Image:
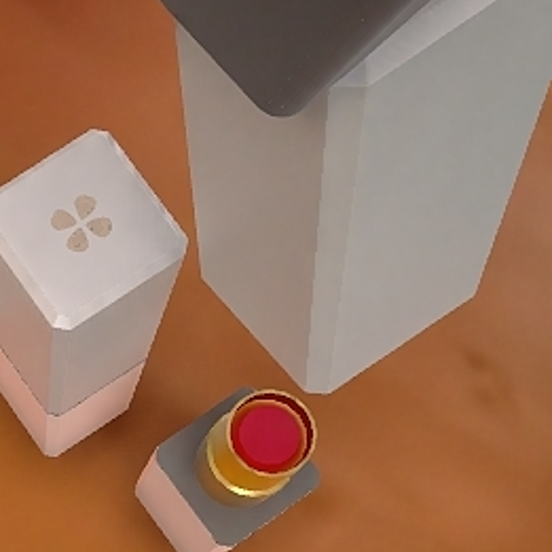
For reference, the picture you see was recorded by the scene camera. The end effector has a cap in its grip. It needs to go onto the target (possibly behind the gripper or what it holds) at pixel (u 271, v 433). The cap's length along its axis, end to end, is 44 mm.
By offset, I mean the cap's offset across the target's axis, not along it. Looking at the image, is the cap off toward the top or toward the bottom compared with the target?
It's off toward the top of the image.

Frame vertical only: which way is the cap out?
Toward the top

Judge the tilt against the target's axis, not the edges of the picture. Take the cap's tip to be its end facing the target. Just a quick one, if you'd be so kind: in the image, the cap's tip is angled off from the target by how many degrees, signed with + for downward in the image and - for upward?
+11°

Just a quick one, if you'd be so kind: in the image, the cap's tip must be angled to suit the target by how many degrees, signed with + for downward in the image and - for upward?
-11°

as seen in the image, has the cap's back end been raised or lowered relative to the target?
it's been raised.

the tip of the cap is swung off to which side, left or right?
right

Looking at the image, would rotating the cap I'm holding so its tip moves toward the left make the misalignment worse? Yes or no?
No

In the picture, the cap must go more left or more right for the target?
More right

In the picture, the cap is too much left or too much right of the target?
Too much left
